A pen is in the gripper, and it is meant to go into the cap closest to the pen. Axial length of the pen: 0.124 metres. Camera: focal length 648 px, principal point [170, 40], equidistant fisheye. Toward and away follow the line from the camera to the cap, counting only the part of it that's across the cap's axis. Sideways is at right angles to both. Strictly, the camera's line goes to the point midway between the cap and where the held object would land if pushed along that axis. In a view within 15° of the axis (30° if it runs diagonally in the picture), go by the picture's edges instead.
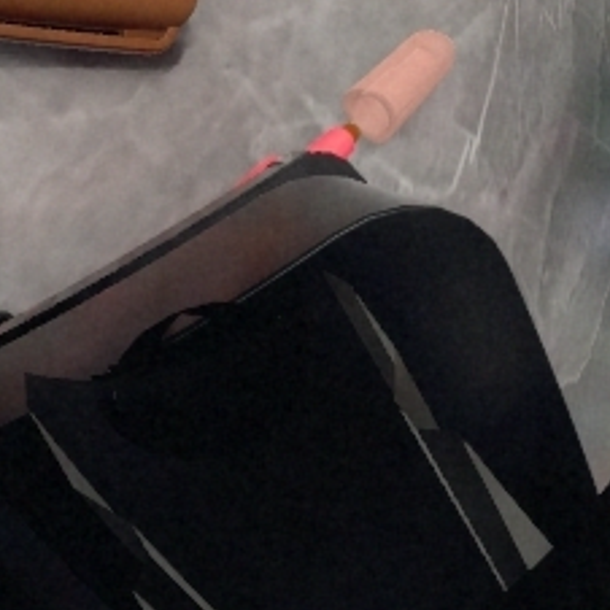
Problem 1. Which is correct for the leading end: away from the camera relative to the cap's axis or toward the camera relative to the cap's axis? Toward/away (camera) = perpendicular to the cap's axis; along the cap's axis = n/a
toward

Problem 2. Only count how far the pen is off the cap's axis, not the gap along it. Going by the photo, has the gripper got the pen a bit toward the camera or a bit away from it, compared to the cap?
A bit toward the camera, 1.6 mm.
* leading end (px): [357, 126]
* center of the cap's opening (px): [369, 115]
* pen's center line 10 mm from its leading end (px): [336, 148]
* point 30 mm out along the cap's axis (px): [296, 183]
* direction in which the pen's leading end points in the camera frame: [0.68, -0.39, 0.62]
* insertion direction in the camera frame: [0.71, -0.42, 0.56]
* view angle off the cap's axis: 46°
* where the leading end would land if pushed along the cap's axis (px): [373, 112]
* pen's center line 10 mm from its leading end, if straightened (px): [334, 149]
